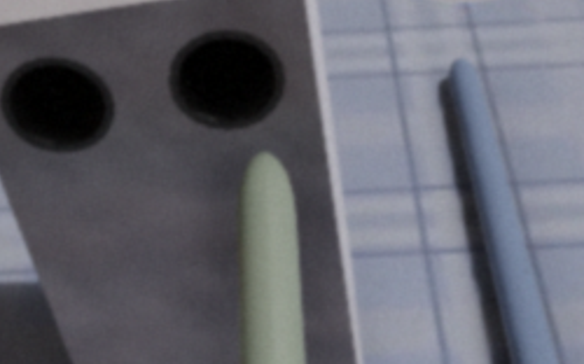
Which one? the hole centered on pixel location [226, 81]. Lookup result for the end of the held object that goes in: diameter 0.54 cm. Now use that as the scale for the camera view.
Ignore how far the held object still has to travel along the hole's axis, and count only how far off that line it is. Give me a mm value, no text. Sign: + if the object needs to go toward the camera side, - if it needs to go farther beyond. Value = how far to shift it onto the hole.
6.9
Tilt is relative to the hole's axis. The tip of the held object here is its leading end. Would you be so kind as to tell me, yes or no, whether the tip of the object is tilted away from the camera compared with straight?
No
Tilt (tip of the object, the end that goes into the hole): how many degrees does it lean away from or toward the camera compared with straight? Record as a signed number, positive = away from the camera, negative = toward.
-14°
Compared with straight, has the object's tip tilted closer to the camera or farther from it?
Closer to the camera.
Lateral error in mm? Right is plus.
3.2 mm
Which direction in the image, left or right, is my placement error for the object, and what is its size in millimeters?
Right, 3.2 mm
